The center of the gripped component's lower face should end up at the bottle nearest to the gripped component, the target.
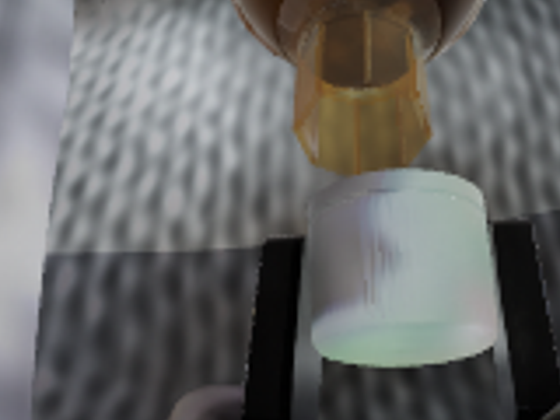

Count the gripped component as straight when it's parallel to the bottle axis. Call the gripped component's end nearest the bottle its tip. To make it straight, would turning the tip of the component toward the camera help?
No

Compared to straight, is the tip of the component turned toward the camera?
Yes

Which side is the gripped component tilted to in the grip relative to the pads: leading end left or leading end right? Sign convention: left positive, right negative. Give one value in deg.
0

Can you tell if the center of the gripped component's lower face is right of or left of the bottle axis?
Right

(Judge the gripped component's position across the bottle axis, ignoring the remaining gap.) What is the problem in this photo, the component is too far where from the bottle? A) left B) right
B

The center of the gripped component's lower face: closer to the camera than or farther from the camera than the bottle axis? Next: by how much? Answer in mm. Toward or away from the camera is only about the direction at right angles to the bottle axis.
1.6 mm farther

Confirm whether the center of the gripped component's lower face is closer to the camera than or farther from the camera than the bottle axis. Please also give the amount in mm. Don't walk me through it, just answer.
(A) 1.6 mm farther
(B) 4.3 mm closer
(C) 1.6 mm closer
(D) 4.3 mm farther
A

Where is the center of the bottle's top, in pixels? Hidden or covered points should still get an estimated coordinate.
[362, 132]

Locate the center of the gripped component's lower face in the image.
[395, 207]

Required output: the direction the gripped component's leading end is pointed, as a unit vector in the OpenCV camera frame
[-0.03, -0.90, 0.43]

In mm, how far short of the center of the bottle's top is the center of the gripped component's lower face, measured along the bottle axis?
16.9 mm

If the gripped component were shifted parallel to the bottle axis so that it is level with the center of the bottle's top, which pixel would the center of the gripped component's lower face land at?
[392, 137]

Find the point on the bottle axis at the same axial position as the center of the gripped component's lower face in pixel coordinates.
[363, 202]
